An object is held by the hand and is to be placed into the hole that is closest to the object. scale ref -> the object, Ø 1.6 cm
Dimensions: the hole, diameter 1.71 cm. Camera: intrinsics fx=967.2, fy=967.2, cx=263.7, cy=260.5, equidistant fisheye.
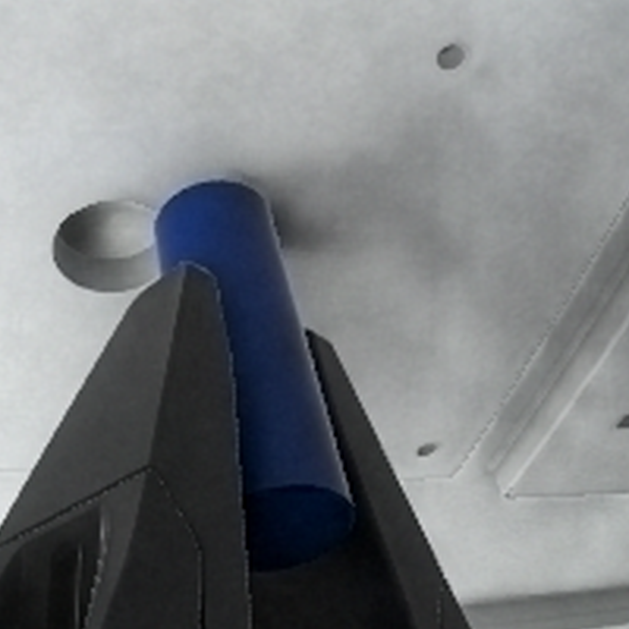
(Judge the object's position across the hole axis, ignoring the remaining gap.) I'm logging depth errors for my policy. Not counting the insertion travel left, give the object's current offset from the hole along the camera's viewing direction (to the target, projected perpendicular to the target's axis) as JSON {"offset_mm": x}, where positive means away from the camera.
{"offset_mm": -4}
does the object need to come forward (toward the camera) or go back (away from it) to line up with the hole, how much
back, 4 mm
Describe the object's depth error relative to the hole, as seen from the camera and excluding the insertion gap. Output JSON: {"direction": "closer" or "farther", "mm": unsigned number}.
{"direction": "closer", "mm": 4}
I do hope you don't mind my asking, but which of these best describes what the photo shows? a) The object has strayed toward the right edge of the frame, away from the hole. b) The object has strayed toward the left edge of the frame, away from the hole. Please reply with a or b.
a
